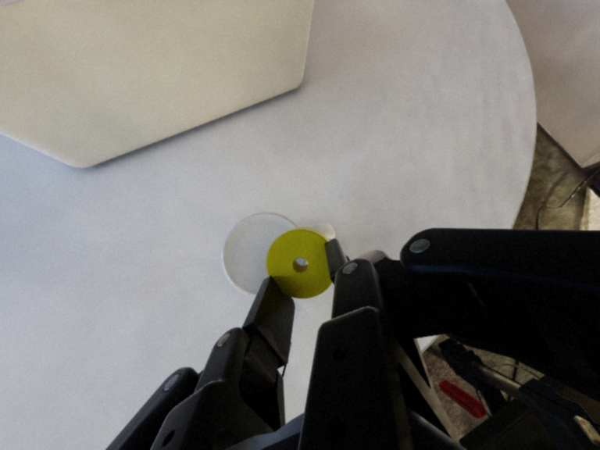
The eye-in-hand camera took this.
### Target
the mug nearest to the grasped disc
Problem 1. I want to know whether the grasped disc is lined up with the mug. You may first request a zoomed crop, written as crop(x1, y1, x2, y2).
crop(170, 160, 400, 390)
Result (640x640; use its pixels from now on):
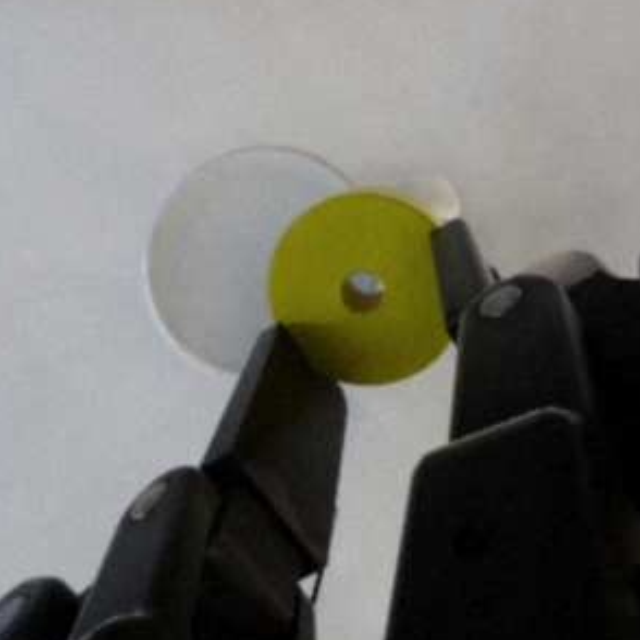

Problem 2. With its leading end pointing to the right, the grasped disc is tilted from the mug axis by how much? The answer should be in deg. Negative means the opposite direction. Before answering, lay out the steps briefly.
Leading end at (369, 275)
10 mm back along its center line: (363, 291)
If it were straight, that would be at (372, 268)
The difference has a component of 8.3 px to the left
At about 5.46 px/mm, that's 8.3 / 5.46 = 1.5 mm
Its upper end leans asin(1.5 / 10) = 9° that way, so its leading end points to the right
So: 9

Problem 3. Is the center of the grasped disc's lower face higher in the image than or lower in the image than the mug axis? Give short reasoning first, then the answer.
Leading end at (369, 275), mug at (263, 257)
Gap along the axis ≈ 37.9 mm
Pushed straight on, it lands at (362, 293)
Its miss has a component of 35.3 px toward the bottom of the picture
Scale that way ≈ 3.8 px/mm
Offset = 35.3 / 3.8 = 9.3 mm
So: Lower

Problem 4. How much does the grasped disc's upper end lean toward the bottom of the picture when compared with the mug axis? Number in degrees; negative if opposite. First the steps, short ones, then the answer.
Leading end at (369, 275)
10 mm back along its center line: (363, 291)
If it were straight, that would be at (372, 268)
The difference has a component of 22.3 px toward the bottom of the picture
At about 5.51 px/mm, that's 22.3 / 5.51 = 4.0 mm
Its upper end leans asin(4.0 / 10) = 24° that way, so its leading end points toward the top of the picture
So: 24

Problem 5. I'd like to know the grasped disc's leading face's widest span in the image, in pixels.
182

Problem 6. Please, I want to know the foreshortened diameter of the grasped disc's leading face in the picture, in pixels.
173

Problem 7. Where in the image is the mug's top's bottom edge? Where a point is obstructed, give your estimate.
(258, 360)

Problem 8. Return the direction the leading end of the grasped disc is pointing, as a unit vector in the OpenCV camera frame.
[0.12, -0.13, 0.98]

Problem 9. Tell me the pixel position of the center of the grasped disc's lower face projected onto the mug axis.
(240, 228)
